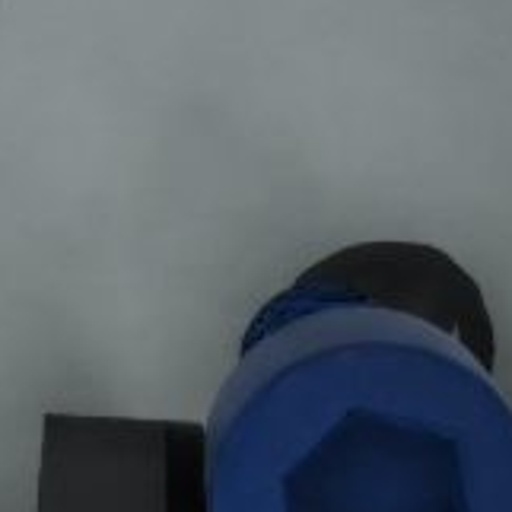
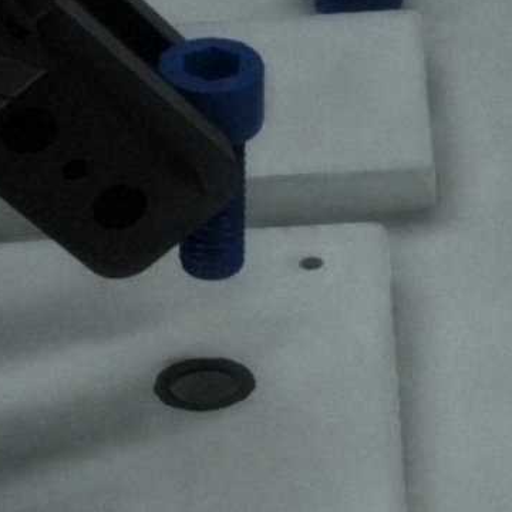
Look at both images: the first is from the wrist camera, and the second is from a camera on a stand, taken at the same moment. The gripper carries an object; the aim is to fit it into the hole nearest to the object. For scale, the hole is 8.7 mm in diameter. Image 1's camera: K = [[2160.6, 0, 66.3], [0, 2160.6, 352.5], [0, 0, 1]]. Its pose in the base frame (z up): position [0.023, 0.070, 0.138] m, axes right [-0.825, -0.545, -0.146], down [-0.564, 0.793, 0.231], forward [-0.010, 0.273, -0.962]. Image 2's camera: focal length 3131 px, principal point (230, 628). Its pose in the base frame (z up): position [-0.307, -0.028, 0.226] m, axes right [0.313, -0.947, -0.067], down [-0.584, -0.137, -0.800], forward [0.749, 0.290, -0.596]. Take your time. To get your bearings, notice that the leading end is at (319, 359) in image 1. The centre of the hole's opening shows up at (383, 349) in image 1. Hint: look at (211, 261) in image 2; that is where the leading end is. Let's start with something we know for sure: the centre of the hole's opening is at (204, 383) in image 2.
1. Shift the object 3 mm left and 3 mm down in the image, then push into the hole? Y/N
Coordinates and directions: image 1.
No. That move goes the wrong way. Swing the object's rear end 5° left and 3° down in the image, pivoting on its leading end. Move the object 3 mm right and 3 mm down in the image. Then push it straight in.
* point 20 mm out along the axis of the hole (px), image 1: (381, 442)
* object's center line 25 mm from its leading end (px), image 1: (358, 481)
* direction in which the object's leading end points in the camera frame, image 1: [0.05, -0.19, 0.98]
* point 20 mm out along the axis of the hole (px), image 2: (192, 245)
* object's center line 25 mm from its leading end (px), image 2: (211, 87)
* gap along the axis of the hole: 15 mm
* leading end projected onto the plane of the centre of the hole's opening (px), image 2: (220, 366)
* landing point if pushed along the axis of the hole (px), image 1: (328, 297)
